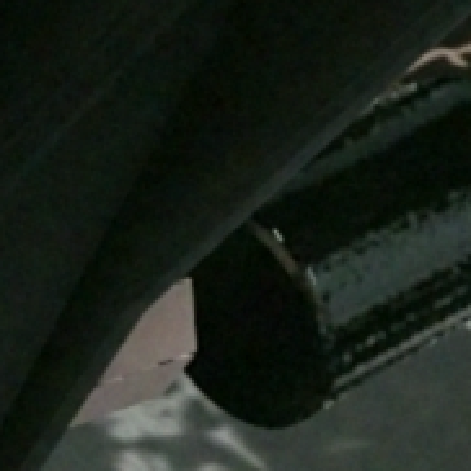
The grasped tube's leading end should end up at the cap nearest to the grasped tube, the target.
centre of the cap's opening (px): (235, 314)
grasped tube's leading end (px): (126, 304)
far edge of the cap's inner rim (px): (177, 344)
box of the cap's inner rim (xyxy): [158, 215, 312, 411]
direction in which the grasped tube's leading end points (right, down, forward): [0.62, -0.25, 0.74]
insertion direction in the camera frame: [0.65, -0.40, 0.65]
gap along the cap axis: 8.0 mm
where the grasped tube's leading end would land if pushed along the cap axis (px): (209, 260)
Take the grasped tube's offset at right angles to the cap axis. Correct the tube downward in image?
Yes
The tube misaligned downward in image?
No
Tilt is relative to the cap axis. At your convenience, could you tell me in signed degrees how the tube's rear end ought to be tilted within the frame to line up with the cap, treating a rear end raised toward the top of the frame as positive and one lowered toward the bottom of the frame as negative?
-7°
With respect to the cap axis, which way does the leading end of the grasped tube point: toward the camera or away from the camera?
away
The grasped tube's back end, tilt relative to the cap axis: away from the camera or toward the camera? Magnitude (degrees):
7° toward
